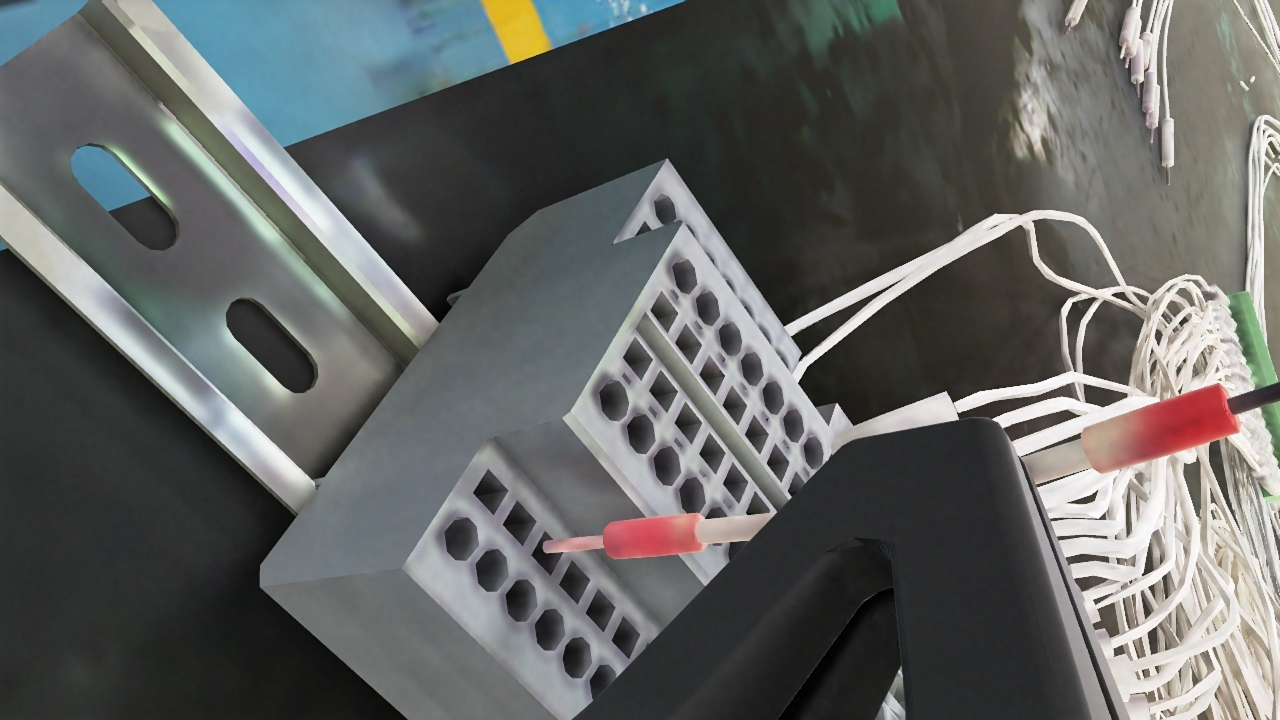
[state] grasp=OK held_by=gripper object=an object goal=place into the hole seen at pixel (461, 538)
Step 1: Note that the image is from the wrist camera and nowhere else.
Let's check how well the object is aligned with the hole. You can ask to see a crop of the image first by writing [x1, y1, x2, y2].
[430, 270, 880, 720]
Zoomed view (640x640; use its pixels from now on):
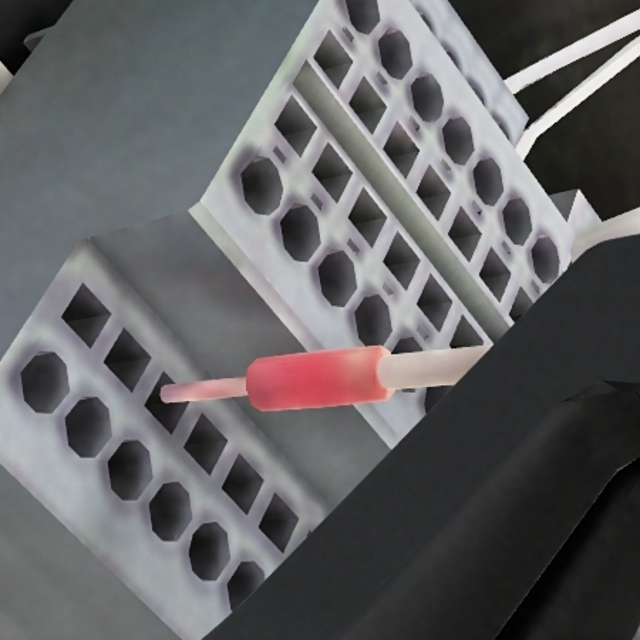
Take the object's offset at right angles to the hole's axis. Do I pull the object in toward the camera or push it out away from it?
Pull it in toward the camera, 10.0 mm.
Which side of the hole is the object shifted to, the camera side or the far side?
The far side, 10.0 mm.
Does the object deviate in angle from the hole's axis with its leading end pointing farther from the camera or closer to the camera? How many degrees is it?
4 degrees closer
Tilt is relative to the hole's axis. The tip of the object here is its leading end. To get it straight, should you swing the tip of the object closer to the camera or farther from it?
farther
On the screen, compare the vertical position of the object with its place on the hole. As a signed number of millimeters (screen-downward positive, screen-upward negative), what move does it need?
-2.4 mm
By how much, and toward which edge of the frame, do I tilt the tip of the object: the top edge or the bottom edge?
3° toward the top edge
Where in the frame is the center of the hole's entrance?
(44, 381)
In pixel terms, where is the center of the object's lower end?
(164, 395)
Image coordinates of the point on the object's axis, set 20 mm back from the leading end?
(376, 345)
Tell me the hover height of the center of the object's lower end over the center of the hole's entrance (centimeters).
0.16
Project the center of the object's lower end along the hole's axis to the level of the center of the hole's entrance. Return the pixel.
(150, 397)
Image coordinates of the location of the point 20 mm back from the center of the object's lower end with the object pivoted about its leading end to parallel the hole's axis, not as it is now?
(366, 364)
